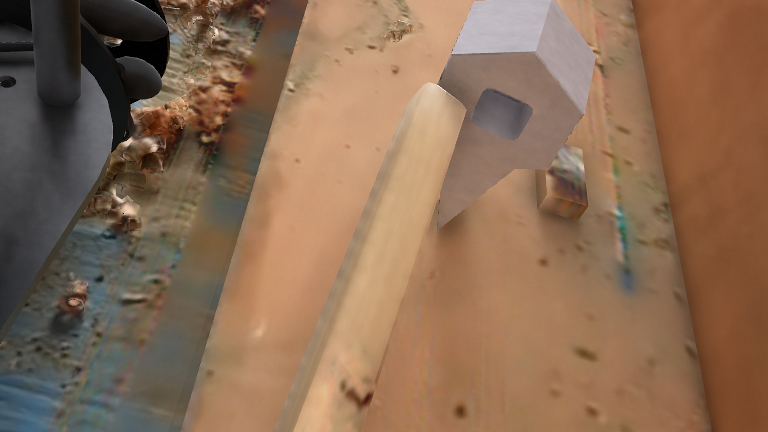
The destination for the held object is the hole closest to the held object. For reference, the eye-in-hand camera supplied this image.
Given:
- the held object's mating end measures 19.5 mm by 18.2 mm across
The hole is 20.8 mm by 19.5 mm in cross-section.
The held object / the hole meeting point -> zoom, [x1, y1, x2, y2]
[300, 0, 610, 310]
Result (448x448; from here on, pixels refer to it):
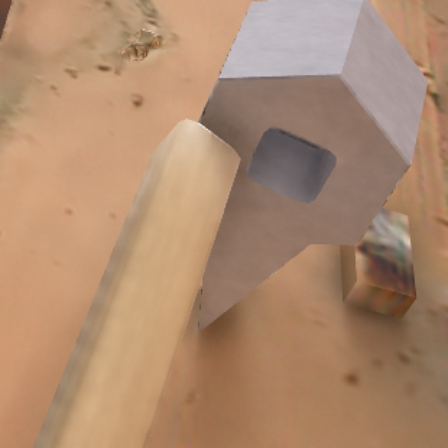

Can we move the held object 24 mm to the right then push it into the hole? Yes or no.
No. Swing the held object's rear end 2.1° to the left and 4.4° away from the viewer, pivoting on its leading end. Turn it 15.8° anticlockwise, as seen from its rear end. Then make that move, and slide it straight in.

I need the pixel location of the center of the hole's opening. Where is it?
[290, 166]

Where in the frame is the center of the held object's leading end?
[197, 153]

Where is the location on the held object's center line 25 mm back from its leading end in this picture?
[177, 207]

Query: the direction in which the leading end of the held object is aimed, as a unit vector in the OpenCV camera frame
[0.24, -0.64, 0.73]

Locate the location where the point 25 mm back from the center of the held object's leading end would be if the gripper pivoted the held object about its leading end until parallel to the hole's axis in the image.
[172, 211]

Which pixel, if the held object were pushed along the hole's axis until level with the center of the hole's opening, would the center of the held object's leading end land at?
[205, 134]

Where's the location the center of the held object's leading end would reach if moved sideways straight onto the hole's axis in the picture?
[284, 185]
